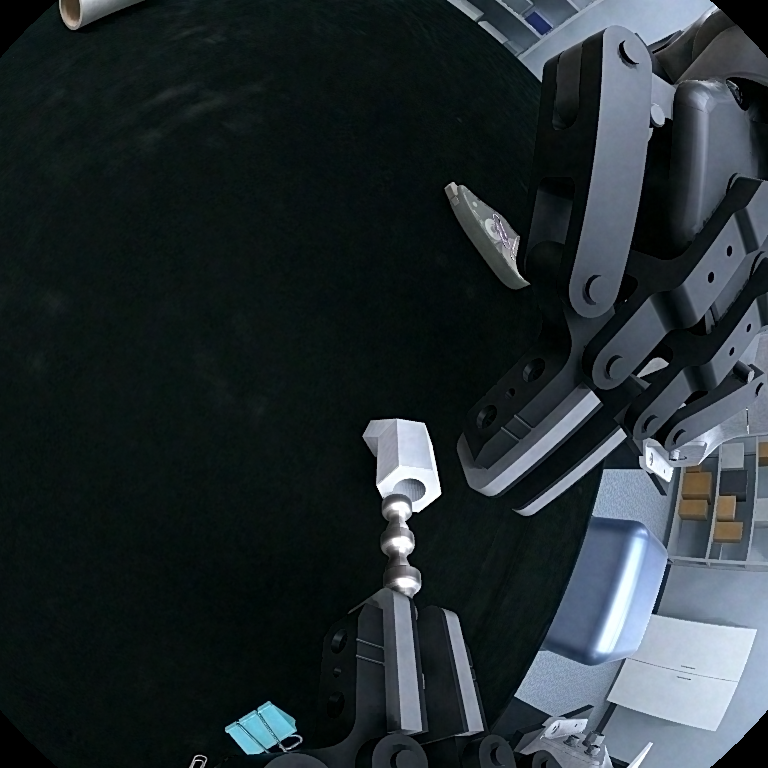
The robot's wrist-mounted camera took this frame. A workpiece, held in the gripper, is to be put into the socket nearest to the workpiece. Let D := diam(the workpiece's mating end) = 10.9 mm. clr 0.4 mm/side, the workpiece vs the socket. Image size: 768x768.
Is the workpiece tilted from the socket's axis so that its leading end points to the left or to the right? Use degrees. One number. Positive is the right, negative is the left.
0

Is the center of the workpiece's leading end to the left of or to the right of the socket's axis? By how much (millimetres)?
left, 4.7 mm

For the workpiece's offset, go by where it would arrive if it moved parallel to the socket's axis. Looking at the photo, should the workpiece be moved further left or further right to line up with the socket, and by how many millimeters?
Further right, 4.7 mm

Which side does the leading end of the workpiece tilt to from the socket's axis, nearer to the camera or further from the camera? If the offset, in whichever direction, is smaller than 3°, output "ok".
ok

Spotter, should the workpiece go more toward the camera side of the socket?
Yes

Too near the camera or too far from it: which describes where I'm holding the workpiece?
Too far from it.
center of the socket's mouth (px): [409, 490]
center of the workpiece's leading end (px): [396, 503]
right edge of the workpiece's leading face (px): [412, 503]
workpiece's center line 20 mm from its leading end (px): [397, 546]
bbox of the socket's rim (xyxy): [392, 478, 425, 502]
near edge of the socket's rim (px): [408, 478]
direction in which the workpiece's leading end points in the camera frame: [0.01, -0.42, 0.91]
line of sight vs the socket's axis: 42°
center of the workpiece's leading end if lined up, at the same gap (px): [409, 494]
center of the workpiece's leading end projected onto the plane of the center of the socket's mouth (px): [396, 499]
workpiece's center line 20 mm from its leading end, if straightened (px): [398, 546]
